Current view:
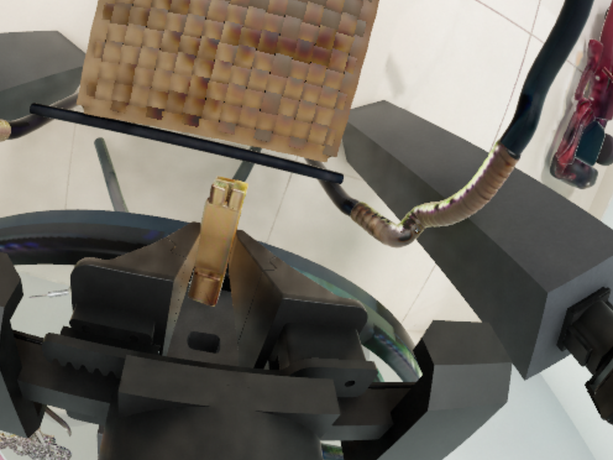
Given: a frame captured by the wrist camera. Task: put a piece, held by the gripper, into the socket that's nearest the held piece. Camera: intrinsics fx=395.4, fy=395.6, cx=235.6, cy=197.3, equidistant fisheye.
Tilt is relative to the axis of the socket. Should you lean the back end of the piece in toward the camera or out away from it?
away
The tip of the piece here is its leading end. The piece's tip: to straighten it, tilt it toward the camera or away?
Toward, by 5°.
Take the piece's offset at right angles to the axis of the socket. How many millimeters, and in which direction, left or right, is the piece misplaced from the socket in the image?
5.8 mm, left
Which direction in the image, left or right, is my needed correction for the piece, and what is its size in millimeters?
Right, 5.8 mm
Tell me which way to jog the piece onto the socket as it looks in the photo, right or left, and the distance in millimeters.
Right, 5.8 millimeters
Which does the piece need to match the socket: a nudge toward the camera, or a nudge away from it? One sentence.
It needs a nudge away from the camera.
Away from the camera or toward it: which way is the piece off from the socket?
toward
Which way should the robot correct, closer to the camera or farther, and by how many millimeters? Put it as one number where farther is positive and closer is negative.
+1.7 mm
